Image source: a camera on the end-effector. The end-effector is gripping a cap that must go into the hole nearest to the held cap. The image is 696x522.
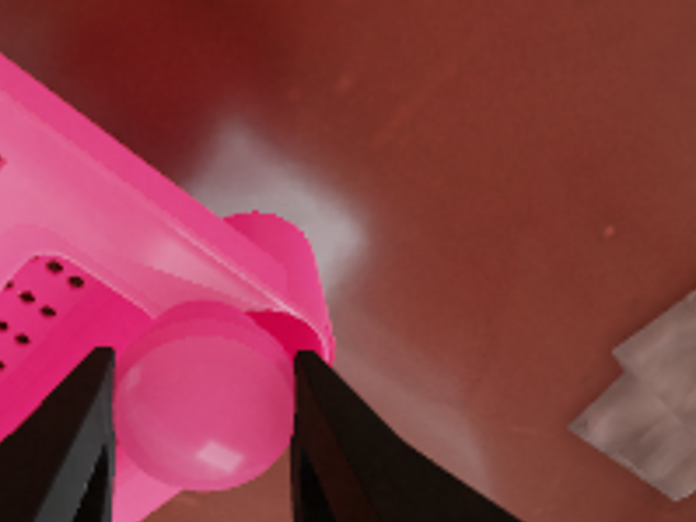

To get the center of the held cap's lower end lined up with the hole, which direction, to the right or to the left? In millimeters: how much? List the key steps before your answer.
Leading end at x=203, y=358, hole at x=260, y=361
Gap along the axis ≈ 7.0 mm
Pushed straight in, it lands at x=203, y=333
Its miss has a component of 56.1 px to the left
Scale that way ≈ 5.52 px/mm
Offset = 56.1 / 5.52 = 10.2 mm
So: Right, 10.2 mm

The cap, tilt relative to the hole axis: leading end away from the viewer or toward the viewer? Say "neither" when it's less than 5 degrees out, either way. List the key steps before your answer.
If it were straight, the cap would be seen about 41° from end-on
It's seen about 27° from end-on
Its tail end leans 41 - 27 = 14° toward the viewer, so its leading end points away from the viewer
So: Away

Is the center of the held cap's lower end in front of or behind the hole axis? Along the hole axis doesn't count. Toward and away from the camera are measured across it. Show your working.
Leading end at x=203, y=358, hole at x=260, y=361
Gap along the axis ≈ 7.0 mm
Pushed straight in, it lands at x=203, y=333
Its miss has a component of 30.9 px toward the viewer
Scale that way ≈ 4.22 px/mm
Offset = 30.9 / 4.22 = 7.3 mm
So: In front

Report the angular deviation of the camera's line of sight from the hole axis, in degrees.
41 degrees

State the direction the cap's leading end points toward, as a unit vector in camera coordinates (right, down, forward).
[-0.02, -0.24, 0.97]

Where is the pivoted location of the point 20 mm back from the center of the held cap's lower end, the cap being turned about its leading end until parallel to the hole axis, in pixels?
x=203, y=443
